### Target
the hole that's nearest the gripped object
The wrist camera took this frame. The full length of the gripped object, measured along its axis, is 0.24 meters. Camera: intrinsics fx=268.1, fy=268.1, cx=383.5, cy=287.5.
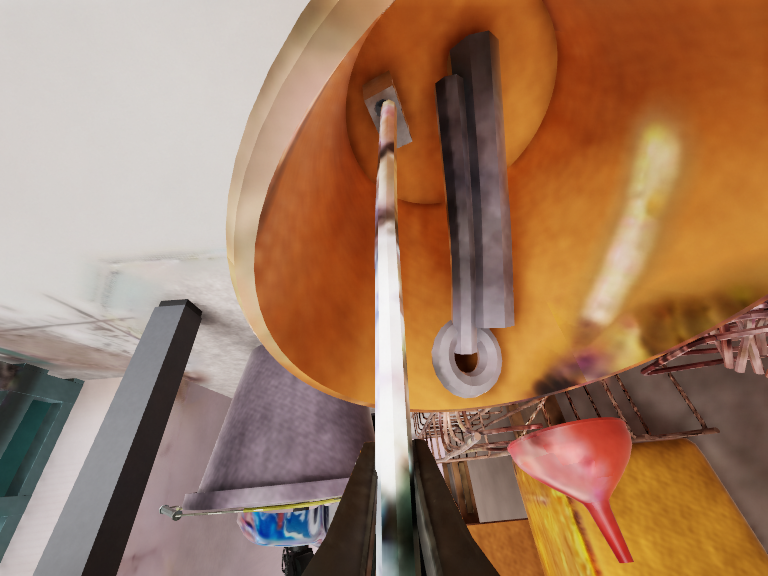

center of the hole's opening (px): x=382, y=108
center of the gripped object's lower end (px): x=388, y=108
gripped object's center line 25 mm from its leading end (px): x=389, y=128
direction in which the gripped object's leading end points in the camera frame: [0.00, -0.85, 0.53]
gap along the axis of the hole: 1.3 mm
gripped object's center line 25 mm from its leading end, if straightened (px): x=392, y=126
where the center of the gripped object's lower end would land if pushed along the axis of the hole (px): x=388, y=107

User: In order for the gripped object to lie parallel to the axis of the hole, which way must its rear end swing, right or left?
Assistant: right

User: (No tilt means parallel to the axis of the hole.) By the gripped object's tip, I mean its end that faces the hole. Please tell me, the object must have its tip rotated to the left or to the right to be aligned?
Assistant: To the left.

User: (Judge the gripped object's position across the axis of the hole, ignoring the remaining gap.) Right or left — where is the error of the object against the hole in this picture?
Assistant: Right

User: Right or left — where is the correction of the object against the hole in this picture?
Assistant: Left

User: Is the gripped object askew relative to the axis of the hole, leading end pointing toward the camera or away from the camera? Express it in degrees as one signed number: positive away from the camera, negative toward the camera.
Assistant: -1

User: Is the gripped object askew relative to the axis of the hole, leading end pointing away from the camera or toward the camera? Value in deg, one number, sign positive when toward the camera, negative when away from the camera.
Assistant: 1
